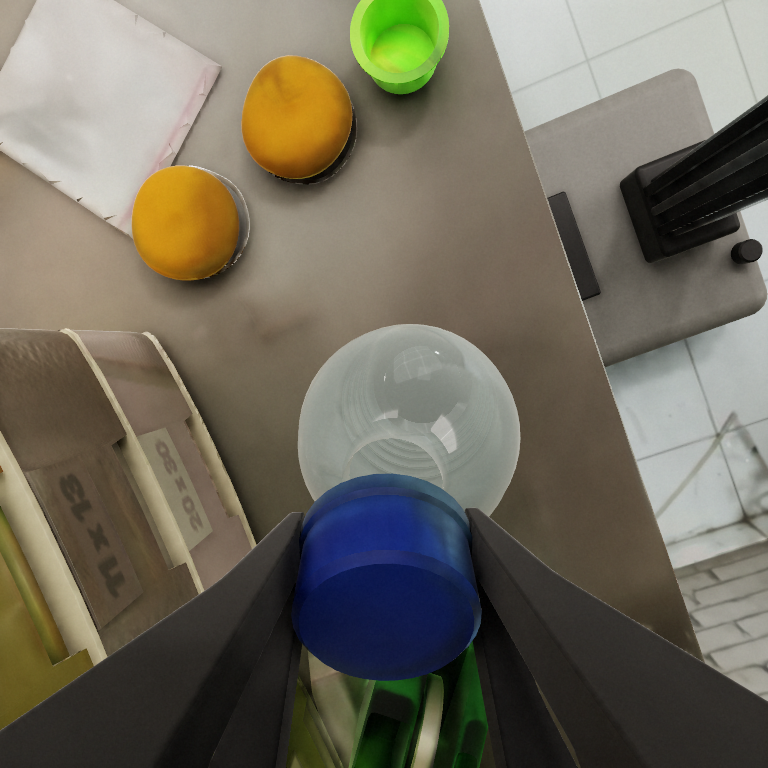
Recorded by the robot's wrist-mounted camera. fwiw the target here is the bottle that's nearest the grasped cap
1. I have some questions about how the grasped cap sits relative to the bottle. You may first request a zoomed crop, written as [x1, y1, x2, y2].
[310, 380, 620, 690]
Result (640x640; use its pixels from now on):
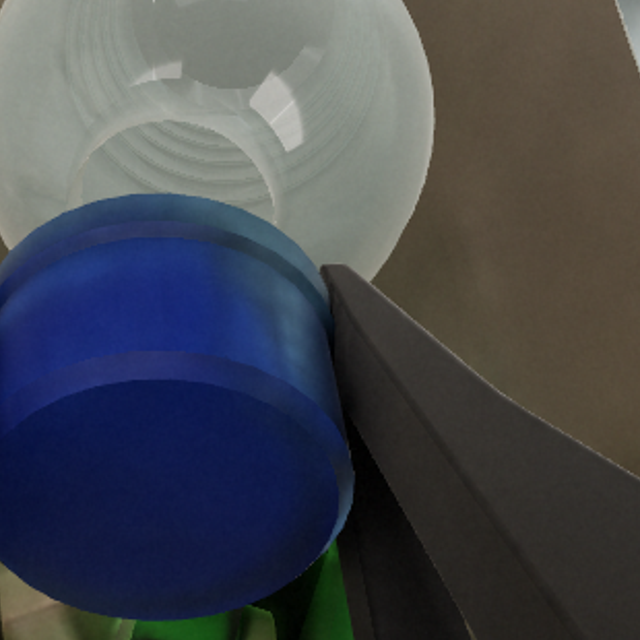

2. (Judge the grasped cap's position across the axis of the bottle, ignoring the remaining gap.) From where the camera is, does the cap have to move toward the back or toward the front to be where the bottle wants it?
front

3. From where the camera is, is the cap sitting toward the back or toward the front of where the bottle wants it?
back
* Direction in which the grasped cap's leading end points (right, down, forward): [0.00, -0.47, 0.88]
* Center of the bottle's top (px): (169, 224)
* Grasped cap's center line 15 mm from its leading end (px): (157, 459)
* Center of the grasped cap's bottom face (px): (156, 334)

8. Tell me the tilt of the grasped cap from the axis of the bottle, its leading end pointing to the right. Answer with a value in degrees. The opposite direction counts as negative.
-11

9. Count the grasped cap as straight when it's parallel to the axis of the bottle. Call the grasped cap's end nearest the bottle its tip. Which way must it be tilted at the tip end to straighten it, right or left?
right
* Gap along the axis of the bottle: 25 mm
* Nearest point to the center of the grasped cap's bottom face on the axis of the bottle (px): (149, 295)

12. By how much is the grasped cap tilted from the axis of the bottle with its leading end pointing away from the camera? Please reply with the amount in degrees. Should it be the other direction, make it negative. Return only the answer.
-21

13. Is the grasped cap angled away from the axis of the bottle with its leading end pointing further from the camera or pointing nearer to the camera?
Nearer
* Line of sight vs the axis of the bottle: 17 degrees
